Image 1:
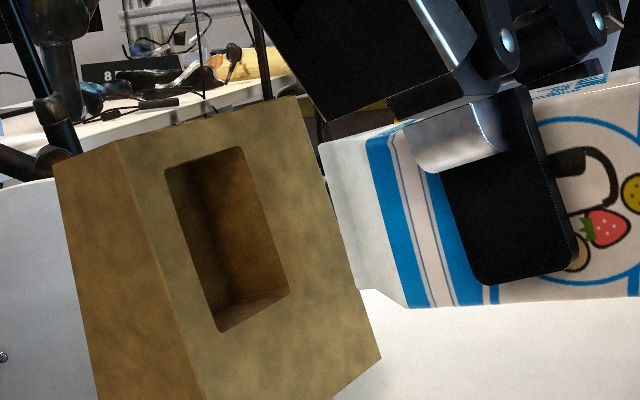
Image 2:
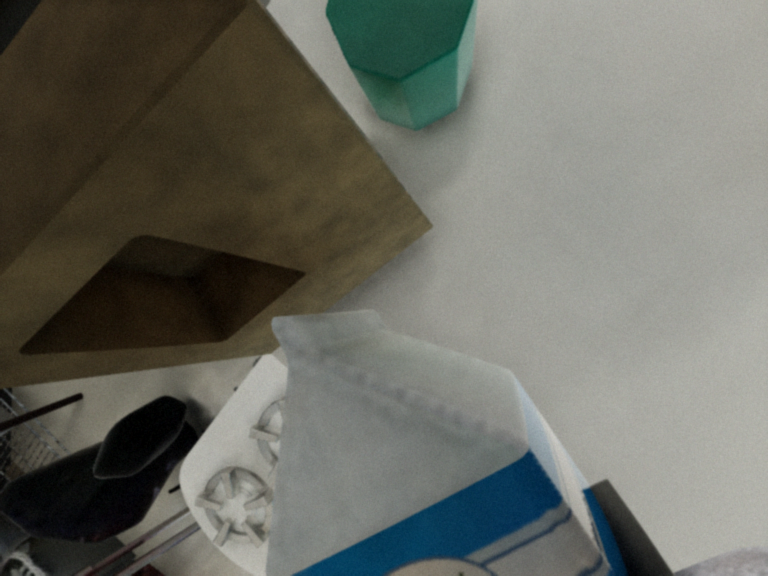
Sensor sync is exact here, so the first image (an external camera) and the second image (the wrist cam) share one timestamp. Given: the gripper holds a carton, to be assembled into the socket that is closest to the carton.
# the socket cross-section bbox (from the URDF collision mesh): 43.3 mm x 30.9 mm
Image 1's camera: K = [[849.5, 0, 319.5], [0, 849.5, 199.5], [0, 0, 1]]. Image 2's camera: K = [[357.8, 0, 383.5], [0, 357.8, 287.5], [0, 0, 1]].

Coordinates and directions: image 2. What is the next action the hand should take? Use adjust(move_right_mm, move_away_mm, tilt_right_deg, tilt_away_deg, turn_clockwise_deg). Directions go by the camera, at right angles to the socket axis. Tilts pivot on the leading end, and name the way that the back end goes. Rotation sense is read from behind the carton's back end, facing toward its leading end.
adjust(-22.1, 7.4, 0, -4, 1)
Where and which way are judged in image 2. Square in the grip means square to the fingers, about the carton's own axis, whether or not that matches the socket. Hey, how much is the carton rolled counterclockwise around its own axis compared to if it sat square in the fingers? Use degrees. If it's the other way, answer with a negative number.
1.5
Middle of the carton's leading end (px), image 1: (337, 218)
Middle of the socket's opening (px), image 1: (230, 235)
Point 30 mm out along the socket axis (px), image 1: (319, 213)
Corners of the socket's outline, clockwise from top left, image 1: (160, 169), (241, 144), (291, 293), (218, 335)
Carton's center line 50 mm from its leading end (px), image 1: (506, 193)
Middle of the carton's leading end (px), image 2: (335, 312)
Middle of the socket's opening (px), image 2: (195, 305)
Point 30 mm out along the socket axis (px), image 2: (261, 441)
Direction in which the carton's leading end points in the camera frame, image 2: [-0.53, -0.83, 0.19]
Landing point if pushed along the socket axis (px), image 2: (291, 240)
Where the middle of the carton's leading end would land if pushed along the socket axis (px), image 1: (288, 230)
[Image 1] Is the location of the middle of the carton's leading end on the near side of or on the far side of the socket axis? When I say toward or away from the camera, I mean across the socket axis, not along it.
Far side
